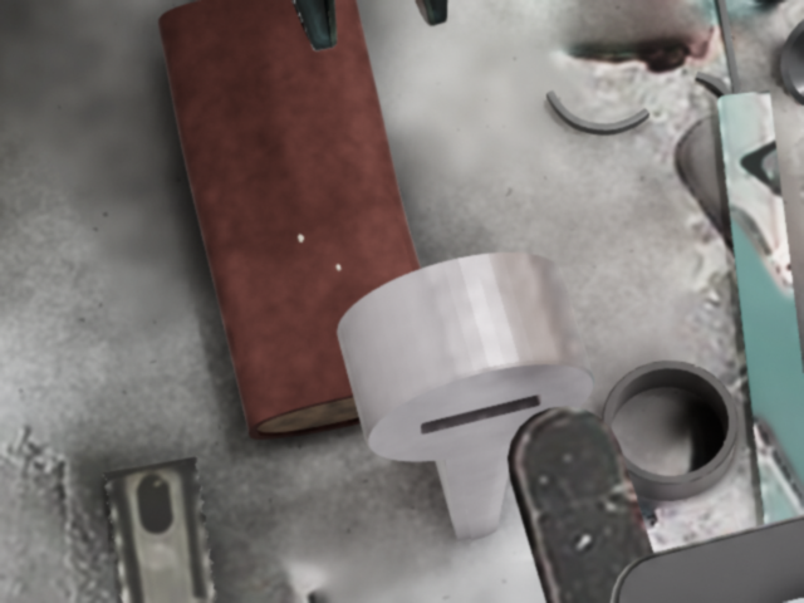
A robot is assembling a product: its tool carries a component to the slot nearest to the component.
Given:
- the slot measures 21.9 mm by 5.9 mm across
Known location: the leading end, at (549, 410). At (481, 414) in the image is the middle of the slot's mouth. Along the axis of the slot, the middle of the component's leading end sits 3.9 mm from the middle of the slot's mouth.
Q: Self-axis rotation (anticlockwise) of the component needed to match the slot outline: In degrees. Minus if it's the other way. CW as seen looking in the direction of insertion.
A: -3

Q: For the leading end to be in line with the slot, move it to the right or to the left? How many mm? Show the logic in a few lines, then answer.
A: Leading end at (549, 410), slot at (481, 414)
Gap along the axis ≈ 3.9 mm
Pushed straight in, it lands at (543, 390)
Its miss has a component of 66.4 px to the right
Scale that way ≈ 5.7 px/mm
Offset = 66.4 / 5.7 = 11.6 mm
Answer: 11.6 mm left

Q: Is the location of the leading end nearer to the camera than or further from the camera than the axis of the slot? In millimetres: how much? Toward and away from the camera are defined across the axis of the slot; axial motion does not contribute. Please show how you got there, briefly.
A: Leading end at (549, 410), slot at (481, 414)
Gap along the axis ≈ 3.9 mm
Pushed straight in, it lands at (543, 390)
Its miss has a component of 5.7 px nearer to the camera
Scale that way ≈ 1.89 px/mm
Offset = 5.7 / 1.89 = 3.0 mm
Answer: 3.0 mm nearer

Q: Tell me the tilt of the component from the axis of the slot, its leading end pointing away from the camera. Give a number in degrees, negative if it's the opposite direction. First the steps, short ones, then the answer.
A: If it were straight, the component would be seen about 71° from end-on
It's seen about 70° from end-on
Its back end leans 71 - 70 = 1° nearer to the camera, so its leading end points further from the camera
Answer: 1

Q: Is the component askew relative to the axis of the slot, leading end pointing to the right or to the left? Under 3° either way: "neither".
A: neither

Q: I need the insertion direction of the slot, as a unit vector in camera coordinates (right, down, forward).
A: [-0.25, -0.89, 0.37]

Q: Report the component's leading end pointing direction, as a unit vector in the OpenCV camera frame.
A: [-0.25, -0.88, 0.40]

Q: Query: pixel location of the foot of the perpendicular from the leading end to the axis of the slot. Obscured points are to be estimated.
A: (486, 434)
